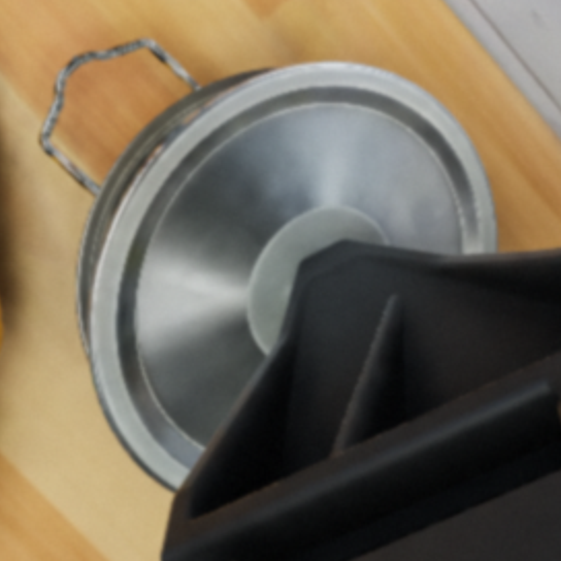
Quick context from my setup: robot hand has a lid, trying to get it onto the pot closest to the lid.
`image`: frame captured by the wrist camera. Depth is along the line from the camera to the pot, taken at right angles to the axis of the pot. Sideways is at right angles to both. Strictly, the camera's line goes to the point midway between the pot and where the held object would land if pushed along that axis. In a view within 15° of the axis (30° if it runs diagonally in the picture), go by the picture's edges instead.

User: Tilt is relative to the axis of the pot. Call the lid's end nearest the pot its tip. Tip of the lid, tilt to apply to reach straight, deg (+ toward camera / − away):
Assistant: -17°

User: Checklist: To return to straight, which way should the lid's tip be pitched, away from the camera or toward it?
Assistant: The tip should be pitched 17° away from the camera.

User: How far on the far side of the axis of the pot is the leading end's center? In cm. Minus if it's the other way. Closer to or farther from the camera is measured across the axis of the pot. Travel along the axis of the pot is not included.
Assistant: 0.16

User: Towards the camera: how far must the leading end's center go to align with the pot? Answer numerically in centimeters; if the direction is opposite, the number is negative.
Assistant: 0.16

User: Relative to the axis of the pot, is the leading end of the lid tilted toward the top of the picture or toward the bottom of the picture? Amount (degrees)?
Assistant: 2 deg up
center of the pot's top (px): [292, 269]
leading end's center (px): [316, 282]
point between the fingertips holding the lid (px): [348, 280]
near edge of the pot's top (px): [112, 162]
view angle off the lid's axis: 34 deg

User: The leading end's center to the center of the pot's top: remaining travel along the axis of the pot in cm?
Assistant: Unclear when looking along the axis: probably 0.00 to 2.20 cm. A look from the side would help.
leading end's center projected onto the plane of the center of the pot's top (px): [298, 272]
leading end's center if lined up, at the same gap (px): [310, 280]
